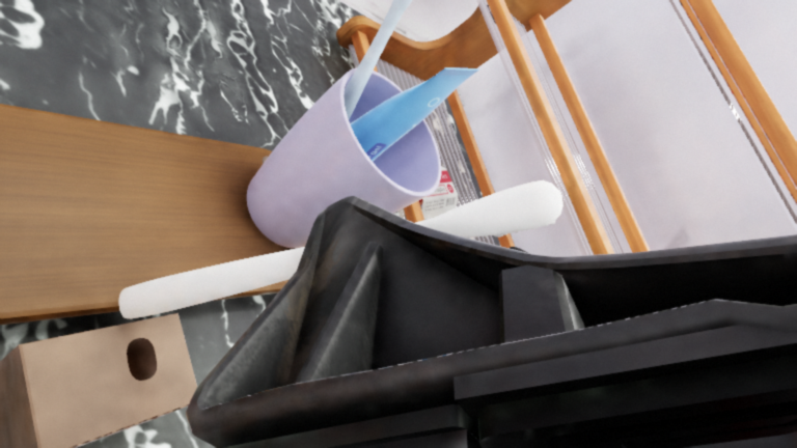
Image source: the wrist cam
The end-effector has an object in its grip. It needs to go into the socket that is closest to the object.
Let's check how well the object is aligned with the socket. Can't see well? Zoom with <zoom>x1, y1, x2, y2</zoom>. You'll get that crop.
<zoom>40, 220, 250, 430</zoom>
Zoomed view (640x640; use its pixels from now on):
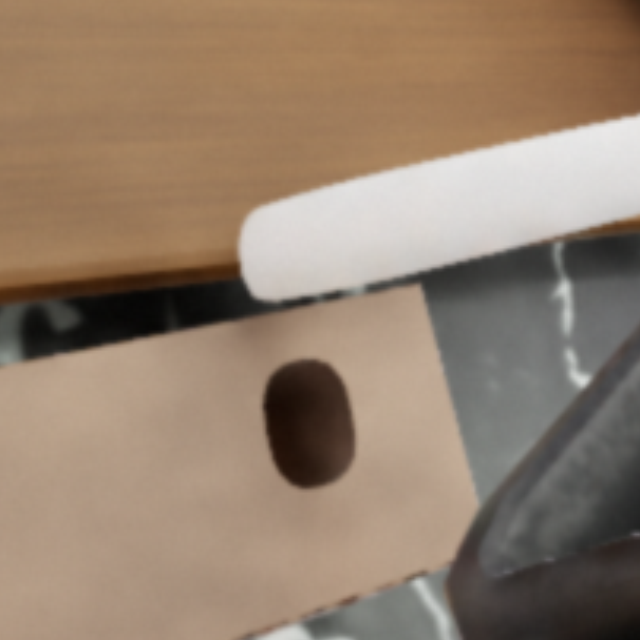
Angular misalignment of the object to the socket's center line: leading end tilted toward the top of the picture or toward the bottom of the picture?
Up
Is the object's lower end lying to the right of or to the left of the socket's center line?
Left
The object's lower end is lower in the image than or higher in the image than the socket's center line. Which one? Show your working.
Leading end at [248, 258], socket at [310, 422]
Gap along the axis ≈ 1.6 mm
Pushed straight in, it lands at [244, 262]
Its miss has a component of 136.4 px toward the top of the picture
Scale that way ≈ 7.17 px/mm
Offset = 136.4 / 7.17 = 19.0 mm
Answer: Higher
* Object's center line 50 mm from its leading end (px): [495, 198]
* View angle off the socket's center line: 25°
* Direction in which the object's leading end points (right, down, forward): [-0.87, 0.22, 0.45]
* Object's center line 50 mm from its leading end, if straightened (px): [418, 131]
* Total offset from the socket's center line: 24.3 mm
